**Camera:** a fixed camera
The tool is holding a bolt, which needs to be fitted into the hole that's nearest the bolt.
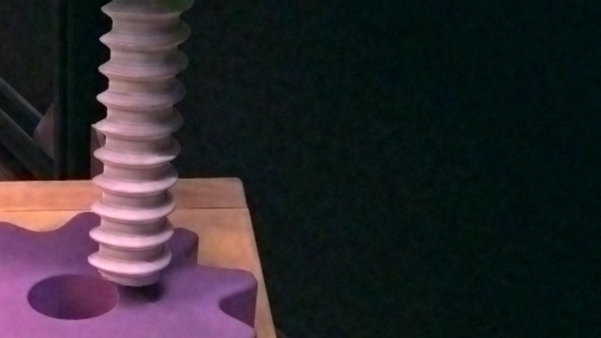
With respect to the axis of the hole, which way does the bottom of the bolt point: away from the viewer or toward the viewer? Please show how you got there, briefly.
Bottom at [125, 272]
30 mm back along its center line: [139, 68]
If it were straight, that would be at [130, 76]
The difference has a component of 9.0 px away from the viewer
At about 2.8 px/mm, that's 9.0 / 2.8 = 3.2 mm
Its rear end leans asin(3.2 / 30) = 6° that way, so its bottom points toward the viewer
So: toward
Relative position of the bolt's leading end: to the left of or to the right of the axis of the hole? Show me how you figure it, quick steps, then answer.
Bottom at [125, 272], hole at [73, 295]
Gap along the axis ≈ 2.9 mm
Pushed straight in, it lands at [124, 289]
Its miss has a component of 51.4 px to the right
Scale that way ≈ 6.87 px/mm
Offset = 51.4 / 6.87 = 7.5 mm
So: right
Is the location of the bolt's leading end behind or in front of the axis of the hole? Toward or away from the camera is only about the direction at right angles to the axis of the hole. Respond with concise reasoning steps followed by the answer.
Bottom at [125, 272], hole at [73, 295]
Gap along the axis ≈ 2.9 mm
Pushed straight in, it lands at [124, 289]
Its miss has a component of 5.8 px away from the viewer
Scale that way ≈ 3.45 px/mm
Offset = 5.8 / 3.45 = 1.7 mm
So: behind
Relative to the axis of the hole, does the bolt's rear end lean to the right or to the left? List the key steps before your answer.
Bottom at [125, 272]
30 mm back along its center line: [139, 68]
If it were straight, that would be at [130, 76]
The difference has a component of 9.4 px to the right
At about 7.55 px/mm, that's 9.4 / 7.55 = 1.2 mm
Its rear end leans asin(1.2 / 30) = 2° that way, so its bottom points to the left
So: right
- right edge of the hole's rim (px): [119, 295]
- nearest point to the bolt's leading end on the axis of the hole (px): [73, 278]
